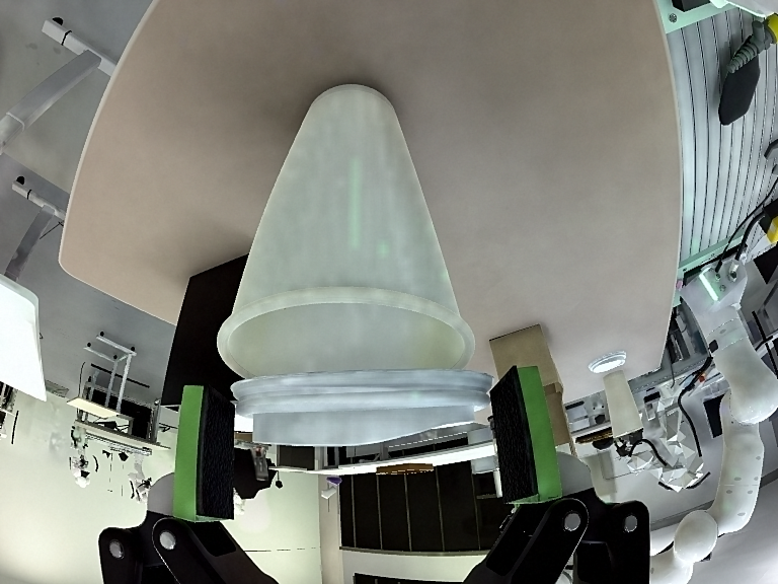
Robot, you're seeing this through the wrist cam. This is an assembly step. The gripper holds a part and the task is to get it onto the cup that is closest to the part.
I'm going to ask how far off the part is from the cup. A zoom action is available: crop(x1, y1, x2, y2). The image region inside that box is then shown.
crop(80, 100, 560, 580)
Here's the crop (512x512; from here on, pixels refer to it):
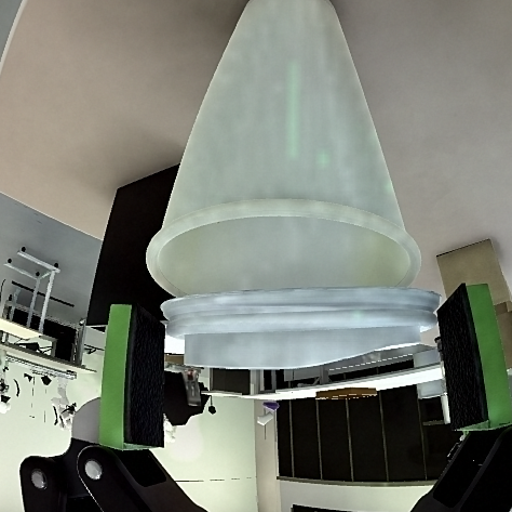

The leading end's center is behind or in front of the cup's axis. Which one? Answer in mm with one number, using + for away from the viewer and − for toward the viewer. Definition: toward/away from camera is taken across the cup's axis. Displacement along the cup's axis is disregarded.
7.6

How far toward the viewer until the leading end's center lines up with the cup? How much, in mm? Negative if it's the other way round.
7.6

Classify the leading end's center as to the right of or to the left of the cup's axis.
Right

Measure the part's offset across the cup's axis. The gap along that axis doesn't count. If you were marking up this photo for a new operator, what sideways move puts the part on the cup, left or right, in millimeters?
Left, 5.5 mm

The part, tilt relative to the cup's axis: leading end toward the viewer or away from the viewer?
Toward

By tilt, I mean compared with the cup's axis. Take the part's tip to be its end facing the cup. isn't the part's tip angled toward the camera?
yes

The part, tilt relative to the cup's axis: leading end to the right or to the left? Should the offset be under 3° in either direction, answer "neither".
neither
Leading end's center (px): [301, 313]
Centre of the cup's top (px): [284, 285]
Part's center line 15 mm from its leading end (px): [303, 358]
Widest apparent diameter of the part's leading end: 281 px
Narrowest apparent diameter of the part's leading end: 41 px
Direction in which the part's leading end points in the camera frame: [-0.06, -0.91, 0.41]
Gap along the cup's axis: 7.6 mm
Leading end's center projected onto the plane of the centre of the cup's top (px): [300, 293]
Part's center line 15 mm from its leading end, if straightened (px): [303, 357]
